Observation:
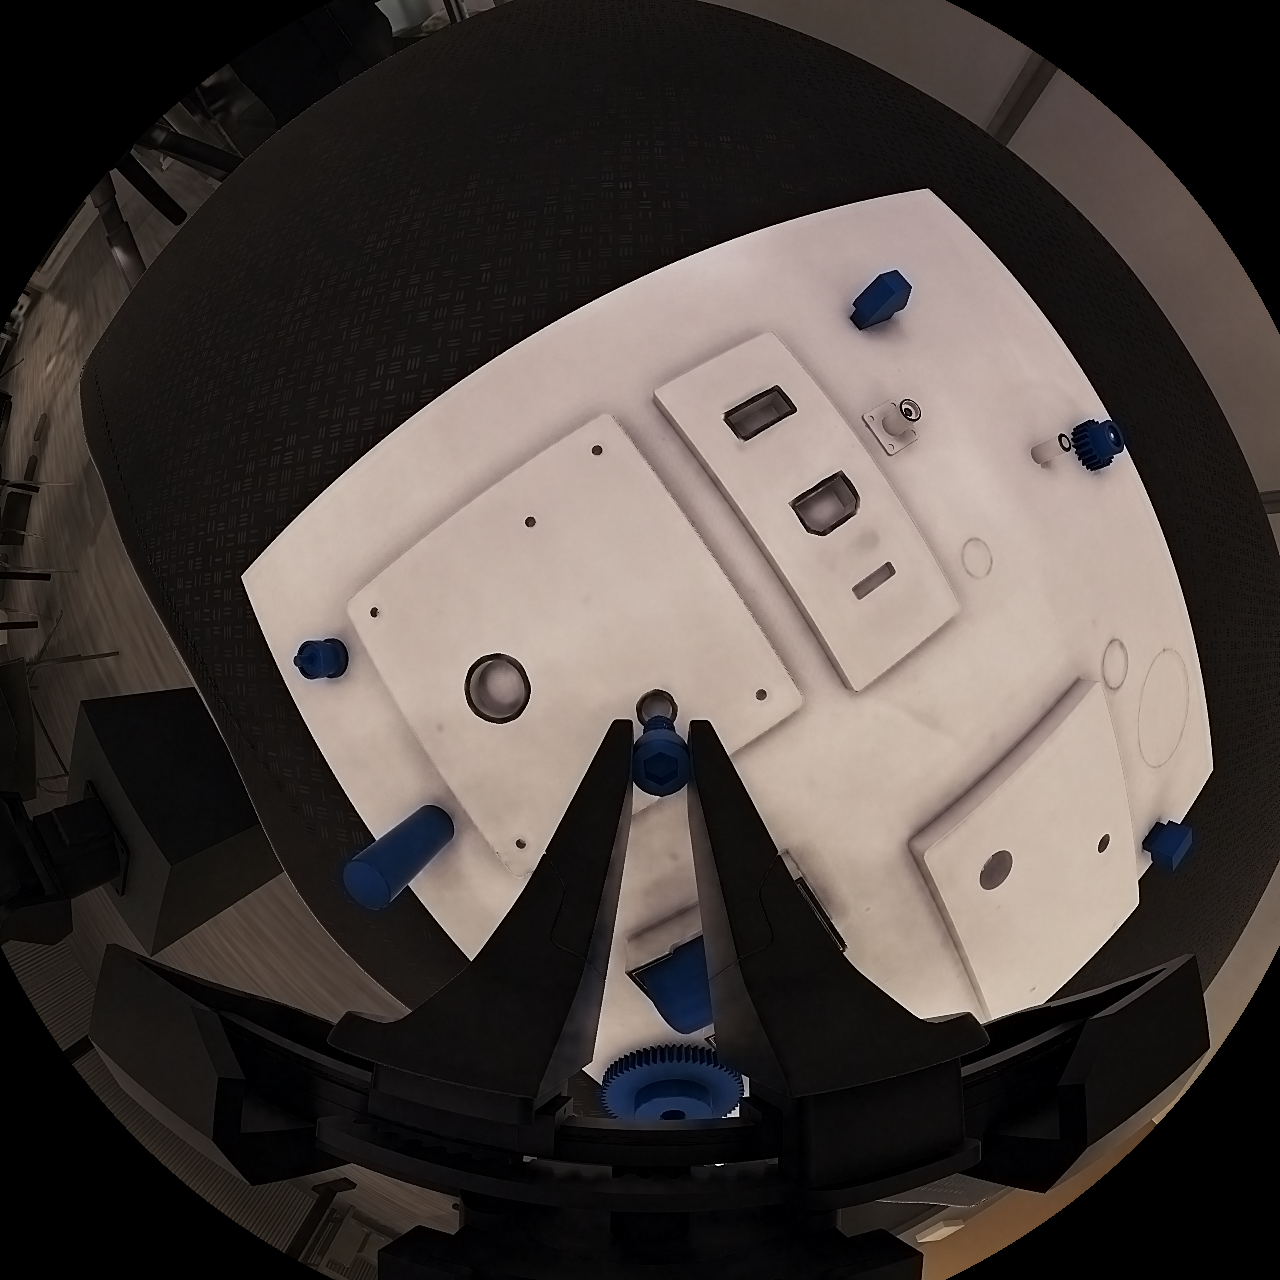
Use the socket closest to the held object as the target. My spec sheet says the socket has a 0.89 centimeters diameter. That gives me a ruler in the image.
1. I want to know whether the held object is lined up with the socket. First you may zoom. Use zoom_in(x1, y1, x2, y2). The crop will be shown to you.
zoom_in(590, 650, 720, 780)
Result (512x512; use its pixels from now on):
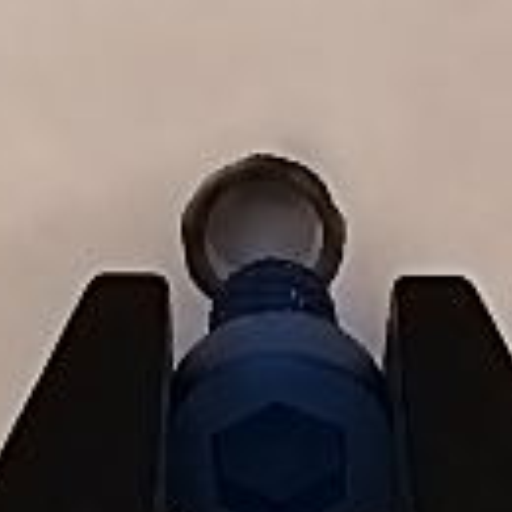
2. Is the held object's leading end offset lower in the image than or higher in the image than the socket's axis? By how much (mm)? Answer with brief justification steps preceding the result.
Leading end at (272, 315), socket at (262, 238)
Gap along the axis ≈ 18.7 mm
Pushed straight in, it lands at (269, 267)
Its miss has a component of 28.5 px down in the image
Scale that way ≈ 13.04 px/mm
Offset = 28.5 / 13.04 = 2.2 mm
Answer: lower, 2.2 mm
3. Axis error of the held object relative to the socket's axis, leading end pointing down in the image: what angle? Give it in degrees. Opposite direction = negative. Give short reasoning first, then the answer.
Leading end at (272, 315)
20 mm back along its center line: (277, 418)
If it were straight, that would be at (276, 386)
The difference has a component of 32.4 px down in the image
At about 17.28 px/mm, that's 32.4 / 17.28 = 1.9 mm
Its tail end leans asin(1.9 / 20) = 5° that way, so its leading end points up in the image
Answer: -5
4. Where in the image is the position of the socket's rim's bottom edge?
(262, 297)
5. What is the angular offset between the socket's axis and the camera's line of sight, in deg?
9 degrees
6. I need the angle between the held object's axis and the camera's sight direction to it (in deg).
17 degrees
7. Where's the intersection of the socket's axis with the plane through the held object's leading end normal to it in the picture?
(264, 283)
